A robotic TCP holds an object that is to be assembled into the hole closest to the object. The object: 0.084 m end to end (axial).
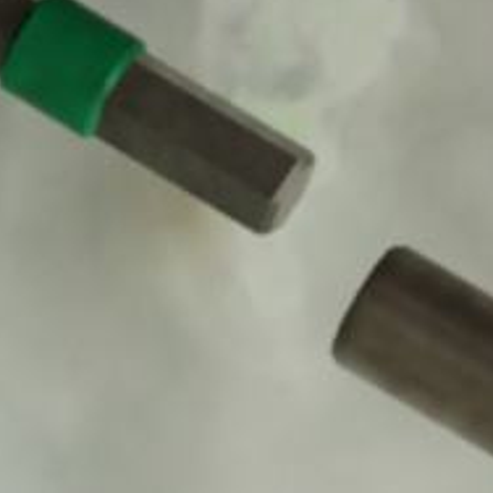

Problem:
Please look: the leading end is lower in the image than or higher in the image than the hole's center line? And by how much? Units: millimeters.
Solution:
higher, 4.8 mm
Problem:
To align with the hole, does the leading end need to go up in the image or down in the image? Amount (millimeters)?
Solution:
down, 4.8 mm
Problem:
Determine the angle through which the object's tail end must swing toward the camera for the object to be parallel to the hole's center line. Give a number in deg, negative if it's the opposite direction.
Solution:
0
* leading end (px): (292, 197)
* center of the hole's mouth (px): (364, 301)
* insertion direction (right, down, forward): [0.85, 0.51, -0.13]
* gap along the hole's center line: 10.8 mm
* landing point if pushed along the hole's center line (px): (395, 257)
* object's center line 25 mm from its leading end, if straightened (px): (57, 60)
